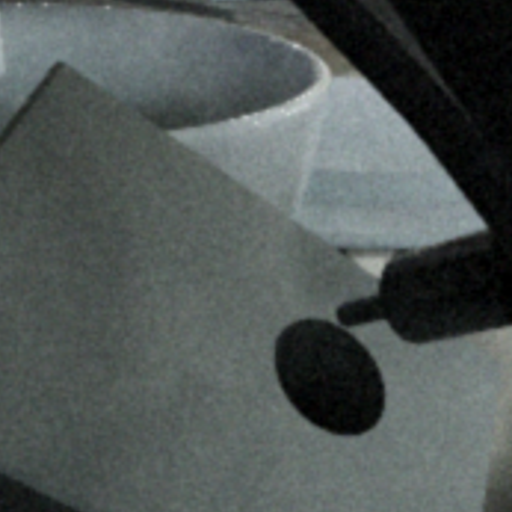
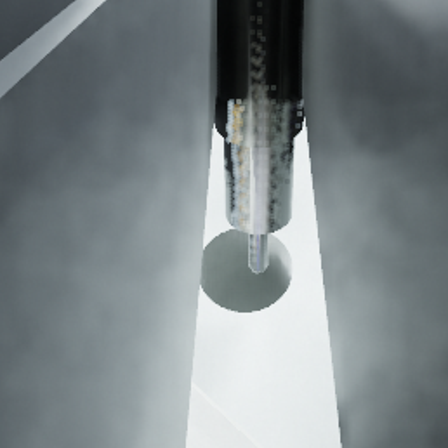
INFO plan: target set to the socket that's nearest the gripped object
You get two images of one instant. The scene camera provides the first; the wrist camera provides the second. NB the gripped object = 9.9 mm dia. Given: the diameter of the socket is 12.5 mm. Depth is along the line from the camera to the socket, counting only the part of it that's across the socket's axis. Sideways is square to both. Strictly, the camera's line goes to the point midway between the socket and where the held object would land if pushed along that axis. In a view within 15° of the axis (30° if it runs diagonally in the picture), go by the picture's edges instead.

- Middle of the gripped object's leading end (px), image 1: (340, 316)
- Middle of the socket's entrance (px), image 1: (331, 375)
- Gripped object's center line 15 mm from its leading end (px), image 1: (463, 285)
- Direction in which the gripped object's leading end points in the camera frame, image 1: [-0.77, 0.17, 0.62]
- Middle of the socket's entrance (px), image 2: (245, 268)
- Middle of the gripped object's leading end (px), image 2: (258, 270)
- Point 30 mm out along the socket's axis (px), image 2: (240, 135)
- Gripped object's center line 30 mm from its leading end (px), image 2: (260, 59)
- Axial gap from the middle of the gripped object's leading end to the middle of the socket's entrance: 6 mm
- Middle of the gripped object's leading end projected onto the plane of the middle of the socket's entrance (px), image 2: (258, 291)
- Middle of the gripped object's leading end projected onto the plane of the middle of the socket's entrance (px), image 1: (304, 347)
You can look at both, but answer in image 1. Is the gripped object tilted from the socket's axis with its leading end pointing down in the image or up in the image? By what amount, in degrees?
Up, 18°
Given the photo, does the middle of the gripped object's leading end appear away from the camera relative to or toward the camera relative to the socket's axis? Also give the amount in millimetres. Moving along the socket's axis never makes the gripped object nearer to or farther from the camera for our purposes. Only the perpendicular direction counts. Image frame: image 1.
0 mm
